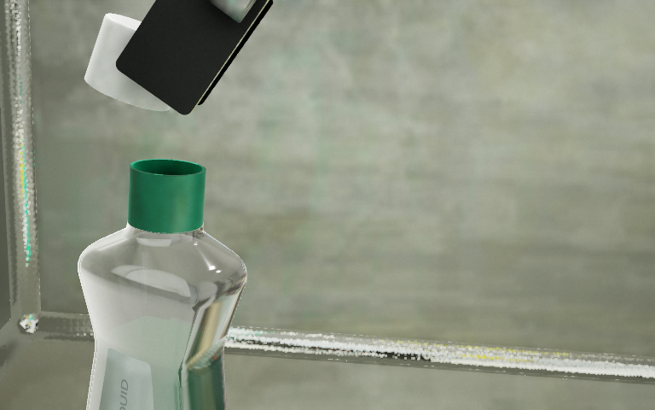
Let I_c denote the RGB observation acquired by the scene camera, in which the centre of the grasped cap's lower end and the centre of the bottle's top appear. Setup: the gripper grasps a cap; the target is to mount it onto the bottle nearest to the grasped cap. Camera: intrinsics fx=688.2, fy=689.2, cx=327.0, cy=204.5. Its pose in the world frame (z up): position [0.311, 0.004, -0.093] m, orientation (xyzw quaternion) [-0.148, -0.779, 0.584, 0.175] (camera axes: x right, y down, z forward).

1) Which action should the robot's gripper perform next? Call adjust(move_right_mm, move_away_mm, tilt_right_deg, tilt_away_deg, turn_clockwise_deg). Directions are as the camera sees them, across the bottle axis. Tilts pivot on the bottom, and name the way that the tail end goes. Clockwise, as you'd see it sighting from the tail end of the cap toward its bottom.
adjust(11.1, -8.9, -16, 5, 0)
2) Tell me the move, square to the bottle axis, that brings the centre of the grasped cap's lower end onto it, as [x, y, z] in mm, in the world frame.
[-9.0, 11.0, 0.0]
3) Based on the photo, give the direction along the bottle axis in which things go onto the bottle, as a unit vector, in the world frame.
[0.00, 0.00, -1.00]
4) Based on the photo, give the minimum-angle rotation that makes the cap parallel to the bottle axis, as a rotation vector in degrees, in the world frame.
[8, 15, 0]
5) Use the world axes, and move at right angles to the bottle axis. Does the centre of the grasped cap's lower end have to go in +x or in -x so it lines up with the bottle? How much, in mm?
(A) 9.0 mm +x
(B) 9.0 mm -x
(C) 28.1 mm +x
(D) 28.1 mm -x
B
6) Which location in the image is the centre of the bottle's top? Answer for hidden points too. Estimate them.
(168, 167)
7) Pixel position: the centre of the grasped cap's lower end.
(127, 93)
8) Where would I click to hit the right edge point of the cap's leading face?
(169, 108)
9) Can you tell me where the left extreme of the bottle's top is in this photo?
(128, 165)
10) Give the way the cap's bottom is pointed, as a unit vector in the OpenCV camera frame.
[-0.39, 0.89, 0.25]
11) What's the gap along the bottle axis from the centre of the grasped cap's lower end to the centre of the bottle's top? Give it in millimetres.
17.7 mm
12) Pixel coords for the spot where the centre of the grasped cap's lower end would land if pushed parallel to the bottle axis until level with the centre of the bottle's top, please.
(126, 157)
